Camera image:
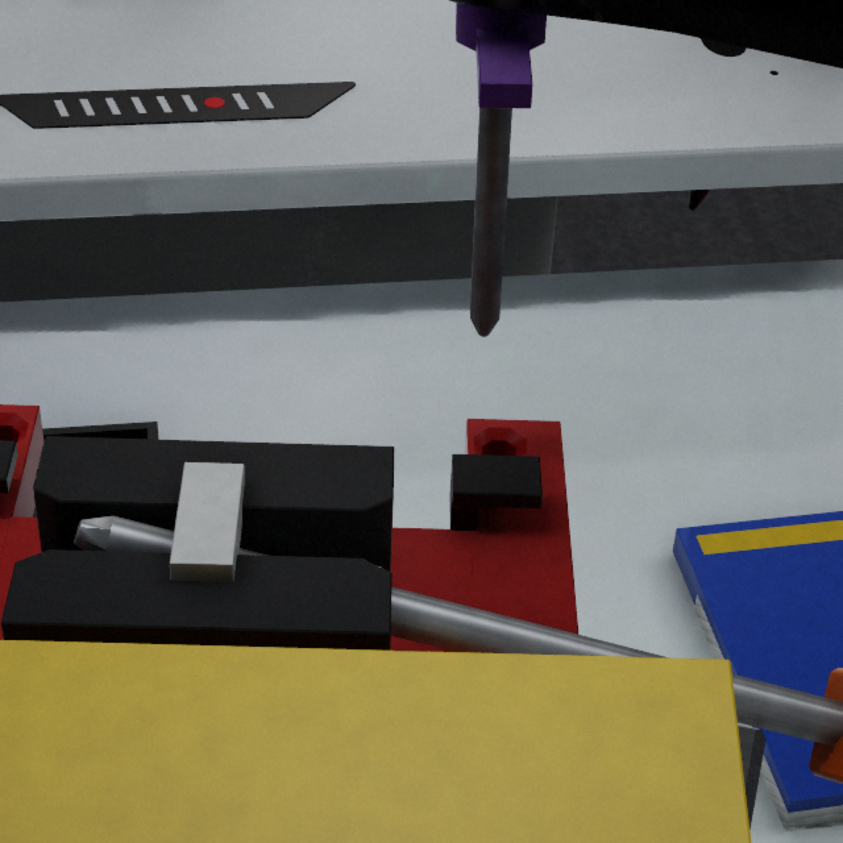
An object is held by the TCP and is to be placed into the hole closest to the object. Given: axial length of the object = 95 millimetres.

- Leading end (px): (483, 334)
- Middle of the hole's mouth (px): (500, 444)
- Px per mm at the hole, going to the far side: 3.1
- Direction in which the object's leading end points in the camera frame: [-0.02, 0.76, 0.65]
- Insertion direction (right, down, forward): [-0.04, 0.76, 0.65]
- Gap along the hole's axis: 28.2 mm
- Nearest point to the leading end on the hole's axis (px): (509, 341)
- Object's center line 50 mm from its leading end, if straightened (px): (499, 124)
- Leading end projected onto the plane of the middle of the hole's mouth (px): (475, 437)
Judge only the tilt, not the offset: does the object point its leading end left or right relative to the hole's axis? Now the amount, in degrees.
Right, 1.0 deg
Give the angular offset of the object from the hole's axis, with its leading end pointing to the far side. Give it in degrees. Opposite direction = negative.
0.1
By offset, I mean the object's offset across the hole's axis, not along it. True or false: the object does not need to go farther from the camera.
True
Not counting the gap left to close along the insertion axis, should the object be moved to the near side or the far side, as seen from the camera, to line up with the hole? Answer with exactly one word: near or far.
near
